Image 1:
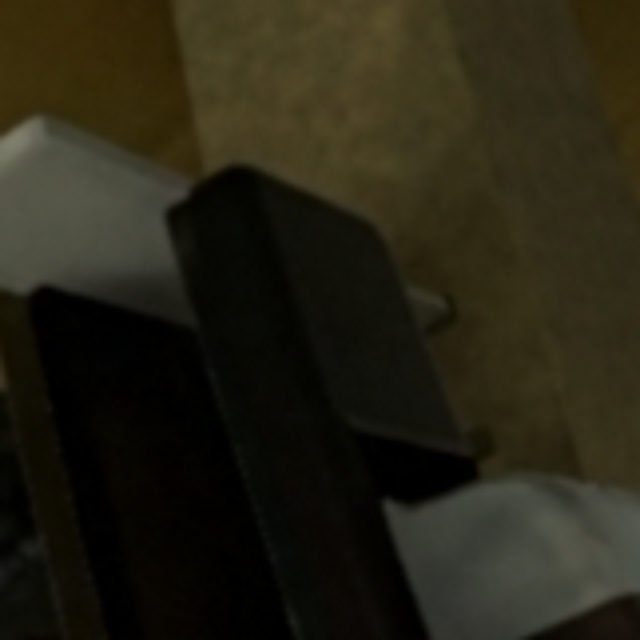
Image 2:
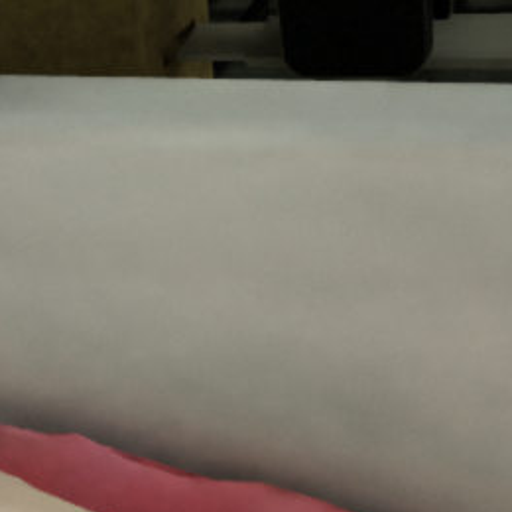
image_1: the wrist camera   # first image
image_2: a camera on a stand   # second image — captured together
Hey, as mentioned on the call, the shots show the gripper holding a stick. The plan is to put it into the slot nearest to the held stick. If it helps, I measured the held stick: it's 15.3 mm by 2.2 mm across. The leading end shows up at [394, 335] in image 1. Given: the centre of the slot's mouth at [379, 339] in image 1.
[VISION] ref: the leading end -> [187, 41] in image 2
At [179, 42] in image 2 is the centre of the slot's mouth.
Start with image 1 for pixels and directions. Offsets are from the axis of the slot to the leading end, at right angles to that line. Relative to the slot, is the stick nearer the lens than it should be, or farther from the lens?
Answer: Nearer
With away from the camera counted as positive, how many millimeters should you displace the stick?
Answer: 2.8 mm
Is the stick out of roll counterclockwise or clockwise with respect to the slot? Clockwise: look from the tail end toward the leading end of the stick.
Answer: counterclockwise
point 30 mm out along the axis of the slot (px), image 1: [186, 274]
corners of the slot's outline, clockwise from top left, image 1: [302, 353], [451, 291], [460, 324], [310, 385]
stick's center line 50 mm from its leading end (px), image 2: [495, 41]
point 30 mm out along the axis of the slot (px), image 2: [355, 42]
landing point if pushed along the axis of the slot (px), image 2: [173, 41]
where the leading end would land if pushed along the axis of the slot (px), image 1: [407, 340]
